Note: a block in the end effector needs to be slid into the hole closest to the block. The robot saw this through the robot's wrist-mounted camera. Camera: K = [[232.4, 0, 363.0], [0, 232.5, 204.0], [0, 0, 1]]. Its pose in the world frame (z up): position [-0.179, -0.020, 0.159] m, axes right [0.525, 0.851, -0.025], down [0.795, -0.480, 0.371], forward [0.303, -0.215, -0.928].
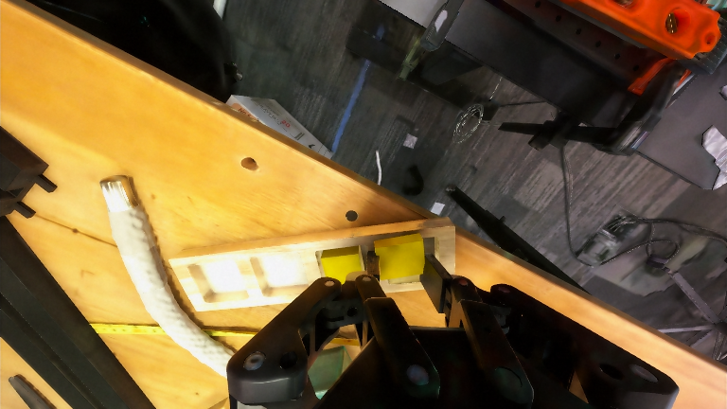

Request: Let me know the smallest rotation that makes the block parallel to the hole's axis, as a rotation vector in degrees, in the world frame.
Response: [2, 1, 0]

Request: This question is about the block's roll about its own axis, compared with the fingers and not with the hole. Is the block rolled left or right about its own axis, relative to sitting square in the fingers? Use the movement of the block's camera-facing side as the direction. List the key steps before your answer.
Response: Across its leading end, its midline runs from (376, 256) to (421, 249)
Square in the fingers, that would run from (376, 251) to (421, 253)
So it's rolled about 14° left
Answer: left

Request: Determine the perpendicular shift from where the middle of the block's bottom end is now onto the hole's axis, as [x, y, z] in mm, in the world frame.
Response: [14.0, 3.9, 0.0]

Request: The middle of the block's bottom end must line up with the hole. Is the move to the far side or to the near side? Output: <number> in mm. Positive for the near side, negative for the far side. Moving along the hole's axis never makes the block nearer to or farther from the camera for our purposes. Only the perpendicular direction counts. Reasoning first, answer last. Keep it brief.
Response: Leading end at (398, 252), hole at (412, 261)
Gap along the axis ≈ 3.6 mm
Pushed straight in, it lands at (398, 250)
Its miss has a component of 14.3 px to the near side
Scale that way ≈ 1.15 px/mm
Offset = 14.3 / 1.15 = 12.4 mm
Answer: -12.4

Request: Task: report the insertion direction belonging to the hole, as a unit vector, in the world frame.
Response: [0.00, 0.00, -1.00]

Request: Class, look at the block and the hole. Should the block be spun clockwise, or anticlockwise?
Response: clockwise
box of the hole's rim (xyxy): [382, 236, 439, 285]
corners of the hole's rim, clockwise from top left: (382, 242), (438, 236), (439, 280), (388, 285)
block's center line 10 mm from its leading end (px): (400, 260)
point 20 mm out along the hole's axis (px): (417, 279)
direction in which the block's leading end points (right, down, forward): [0.00, -0.34, 0.94]
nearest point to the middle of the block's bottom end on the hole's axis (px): (412, 264)
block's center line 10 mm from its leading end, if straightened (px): (400, 261)
